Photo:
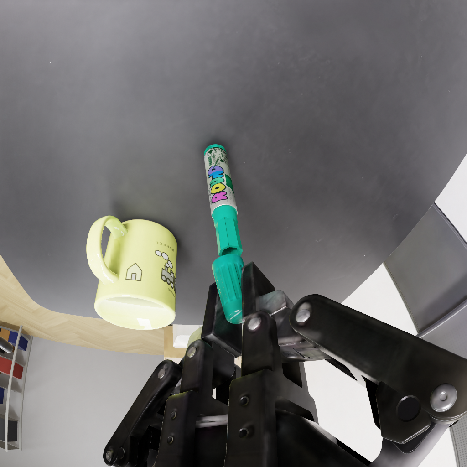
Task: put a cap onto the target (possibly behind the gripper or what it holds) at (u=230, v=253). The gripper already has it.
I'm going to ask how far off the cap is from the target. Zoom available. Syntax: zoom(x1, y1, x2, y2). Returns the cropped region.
zoom(160, 210, 290, 340)
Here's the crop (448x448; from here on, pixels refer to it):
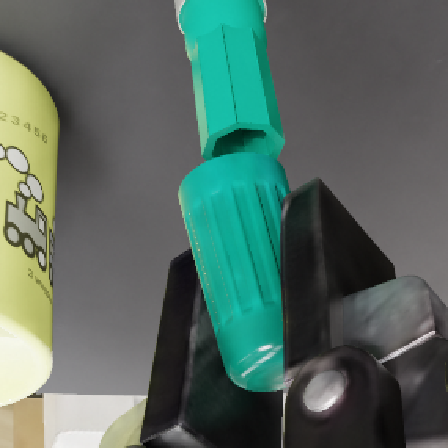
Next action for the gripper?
Tilt the cap's tail end 5 degrees left, pivoting on its leading end. Move the cap 0.27 cm right and 0.46 cm to the near side. Then push it straight on.
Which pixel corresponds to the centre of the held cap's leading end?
(231, 185)
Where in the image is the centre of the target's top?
(243, 149)
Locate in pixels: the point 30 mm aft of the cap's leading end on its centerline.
(277, 357)
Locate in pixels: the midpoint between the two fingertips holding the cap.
(280, 265)
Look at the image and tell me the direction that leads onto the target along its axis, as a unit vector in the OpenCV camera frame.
[-0.13, -0.72, 0.68]
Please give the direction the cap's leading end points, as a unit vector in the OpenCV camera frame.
[-0.22, -0.72, 0.66]
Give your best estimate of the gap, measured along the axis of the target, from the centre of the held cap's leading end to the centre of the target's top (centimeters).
0.33 cm
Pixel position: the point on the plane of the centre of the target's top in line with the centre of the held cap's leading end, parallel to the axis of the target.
(229, 169)
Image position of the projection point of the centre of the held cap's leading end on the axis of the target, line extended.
(246, 165)
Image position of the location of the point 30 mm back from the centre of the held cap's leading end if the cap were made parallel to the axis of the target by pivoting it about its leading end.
(257, 359)
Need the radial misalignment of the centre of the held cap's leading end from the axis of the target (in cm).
0.53 cm
